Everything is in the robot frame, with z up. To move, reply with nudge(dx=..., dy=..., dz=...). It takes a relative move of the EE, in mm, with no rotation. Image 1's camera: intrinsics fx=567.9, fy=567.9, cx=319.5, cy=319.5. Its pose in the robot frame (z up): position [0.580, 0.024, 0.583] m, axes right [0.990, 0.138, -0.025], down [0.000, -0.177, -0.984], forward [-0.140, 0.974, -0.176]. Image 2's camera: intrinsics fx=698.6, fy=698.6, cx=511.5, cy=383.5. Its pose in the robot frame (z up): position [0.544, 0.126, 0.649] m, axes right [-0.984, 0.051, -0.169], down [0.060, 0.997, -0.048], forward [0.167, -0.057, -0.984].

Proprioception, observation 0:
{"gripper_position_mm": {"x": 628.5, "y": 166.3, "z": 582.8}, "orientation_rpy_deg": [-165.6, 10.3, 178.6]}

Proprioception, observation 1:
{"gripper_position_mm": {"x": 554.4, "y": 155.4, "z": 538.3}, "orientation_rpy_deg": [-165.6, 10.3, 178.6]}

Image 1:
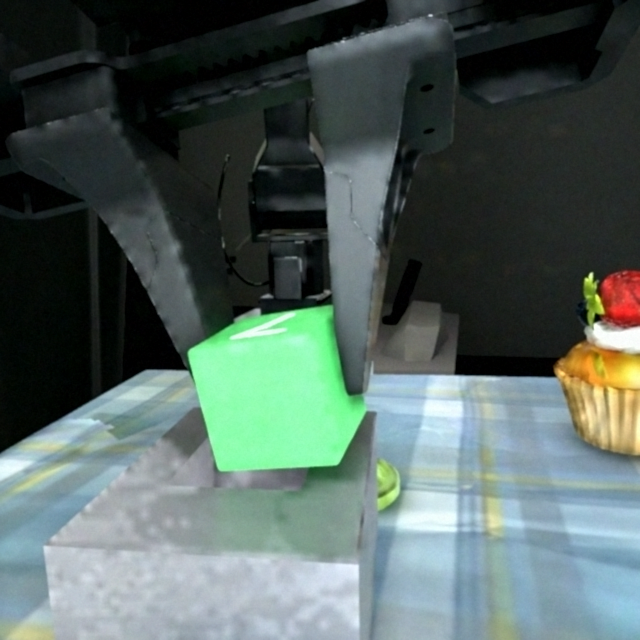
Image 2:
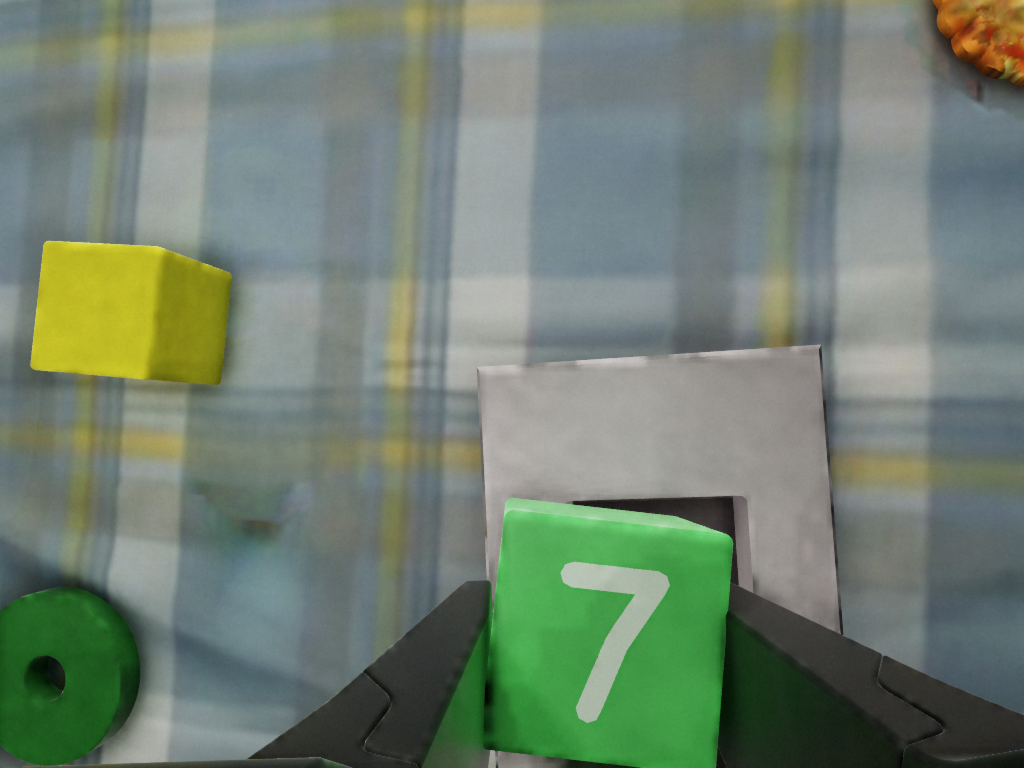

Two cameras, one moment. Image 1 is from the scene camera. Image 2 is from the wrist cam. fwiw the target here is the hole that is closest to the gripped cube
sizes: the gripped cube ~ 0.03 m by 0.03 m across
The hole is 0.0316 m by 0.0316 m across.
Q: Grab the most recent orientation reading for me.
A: [-165.6, 10.3, 178.6]
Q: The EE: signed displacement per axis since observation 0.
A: {"x": -74.1, "y": -10.9, "z": -44.5}
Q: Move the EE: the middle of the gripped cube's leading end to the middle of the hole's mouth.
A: nudge(dx=-12.6, dy=0.5, dz=-5.7)
